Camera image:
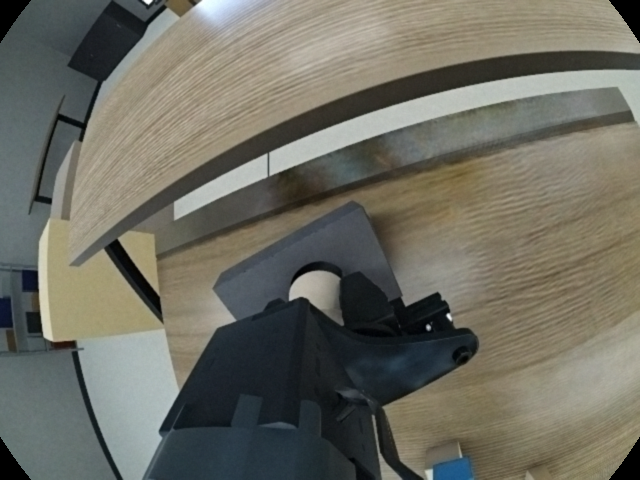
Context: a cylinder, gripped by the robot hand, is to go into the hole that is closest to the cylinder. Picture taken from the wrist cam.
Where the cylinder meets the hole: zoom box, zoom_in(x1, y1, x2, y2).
zoom_in(270, 230, 380, 340)
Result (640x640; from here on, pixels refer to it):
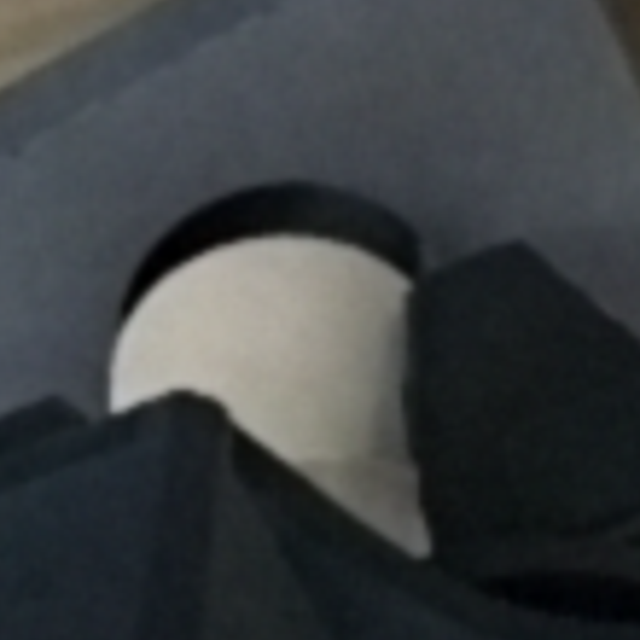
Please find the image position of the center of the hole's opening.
x=284, y=335
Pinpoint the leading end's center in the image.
x=279, y=375
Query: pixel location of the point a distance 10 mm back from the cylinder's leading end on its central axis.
x=284, y=442
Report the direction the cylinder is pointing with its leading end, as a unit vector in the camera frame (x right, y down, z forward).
[-0.05, -0.39, 0.92]
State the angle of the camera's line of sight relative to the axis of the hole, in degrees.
28
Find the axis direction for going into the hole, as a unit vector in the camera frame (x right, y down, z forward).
[-0.13, -0.28, 0.95]
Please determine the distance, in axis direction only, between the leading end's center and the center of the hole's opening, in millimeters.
12
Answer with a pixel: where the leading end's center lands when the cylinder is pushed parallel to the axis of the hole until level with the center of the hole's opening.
x=265, y=319
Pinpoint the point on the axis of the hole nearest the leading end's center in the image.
x=300, y=391
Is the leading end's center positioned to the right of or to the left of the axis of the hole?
Left
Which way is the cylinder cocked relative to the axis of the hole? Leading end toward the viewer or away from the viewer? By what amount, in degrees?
5° toward
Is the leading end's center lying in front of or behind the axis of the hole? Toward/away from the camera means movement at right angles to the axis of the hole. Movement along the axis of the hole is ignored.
In front
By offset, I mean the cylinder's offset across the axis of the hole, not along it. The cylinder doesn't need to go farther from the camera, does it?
Yes, it does.
